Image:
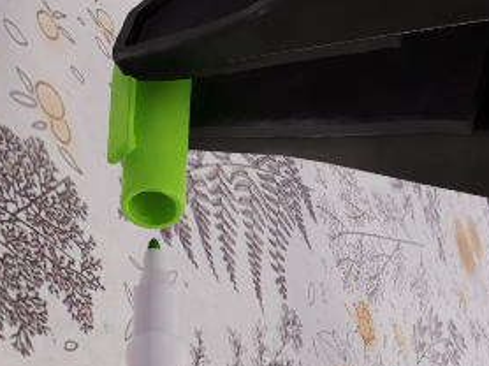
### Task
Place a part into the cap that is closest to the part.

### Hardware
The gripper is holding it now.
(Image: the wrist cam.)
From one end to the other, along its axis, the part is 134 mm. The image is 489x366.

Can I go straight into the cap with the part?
Not yet. Swing the part's tail end 3.8° left, pivoting on its leading end. Shift the part 4.3 mm to the near side. Then guide it straight in.

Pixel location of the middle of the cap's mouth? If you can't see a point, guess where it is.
(152,208)

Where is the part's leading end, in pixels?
(153,238)

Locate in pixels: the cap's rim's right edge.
(176,210)

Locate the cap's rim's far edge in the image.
(151,224)

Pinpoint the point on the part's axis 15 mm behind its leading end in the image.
(155,307)

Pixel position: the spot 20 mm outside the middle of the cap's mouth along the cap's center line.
(146,301)

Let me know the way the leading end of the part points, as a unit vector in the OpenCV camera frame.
[-0.04, -0.87, 0.49]

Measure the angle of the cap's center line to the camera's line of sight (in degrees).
48.5

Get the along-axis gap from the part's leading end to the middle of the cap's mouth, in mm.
3.1

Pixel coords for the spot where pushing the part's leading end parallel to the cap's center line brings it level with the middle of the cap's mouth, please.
(154,224)

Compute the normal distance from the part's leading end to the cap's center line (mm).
4.3
